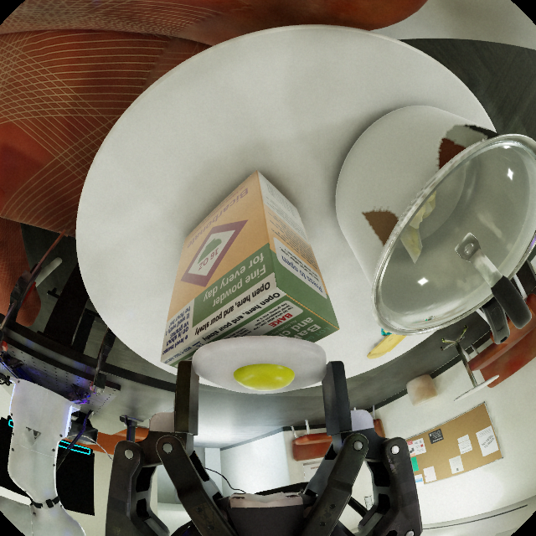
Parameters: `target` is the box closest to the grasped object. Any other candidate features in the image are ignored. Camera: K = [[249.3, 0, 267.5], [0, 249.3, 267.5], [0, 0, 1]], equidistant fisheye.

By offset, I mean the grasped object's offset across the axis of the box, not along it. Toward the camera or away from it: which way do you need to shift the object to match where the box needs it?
Toward
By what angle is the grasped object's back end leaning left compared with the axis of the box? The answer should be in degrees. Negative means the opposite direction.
+4
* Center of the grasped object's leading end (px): (263, 367)
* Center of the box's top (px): (242, 351)
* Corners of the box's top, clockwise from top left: (158, 362), (277, 285), (340, 330), (223, 384)
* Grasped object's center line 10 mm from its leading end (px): (263, 385)
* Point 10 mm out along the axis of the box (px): (243, 368)
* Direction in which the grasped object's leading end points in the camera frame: [-0.03, -0.68, 0.73]
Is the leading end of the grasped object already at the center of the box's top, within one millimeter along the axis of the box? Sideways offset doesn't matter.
No
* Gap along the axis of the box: 8 mm
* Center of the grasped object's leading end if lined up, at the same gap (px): (243, 365)
